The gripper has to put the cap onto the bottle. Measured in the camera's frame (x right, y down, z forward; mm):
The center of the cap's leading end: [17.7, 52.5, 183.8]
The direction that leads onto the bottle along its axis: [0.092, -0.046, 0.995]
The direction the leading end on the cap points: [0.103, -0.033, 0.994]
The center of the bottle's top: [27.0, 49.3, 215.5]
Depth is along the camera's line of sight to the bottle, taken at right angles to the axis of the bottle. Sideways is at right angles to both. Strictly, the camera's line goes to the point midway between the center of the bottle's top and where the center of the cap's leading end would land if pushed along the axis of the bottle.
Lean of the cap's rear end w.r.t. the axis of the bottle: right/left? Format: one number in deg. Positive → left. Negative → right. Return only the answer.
1
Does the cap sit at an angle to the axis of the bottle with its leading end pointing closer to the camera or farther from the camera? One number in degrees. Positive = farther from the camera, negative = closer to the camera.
1
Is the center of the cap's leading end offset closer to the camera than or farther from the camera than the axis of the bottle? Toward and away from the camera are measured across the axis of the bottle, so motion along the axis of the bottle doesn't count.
Farther
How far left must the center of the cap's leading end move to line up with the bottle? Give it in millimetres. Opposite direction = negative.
-7
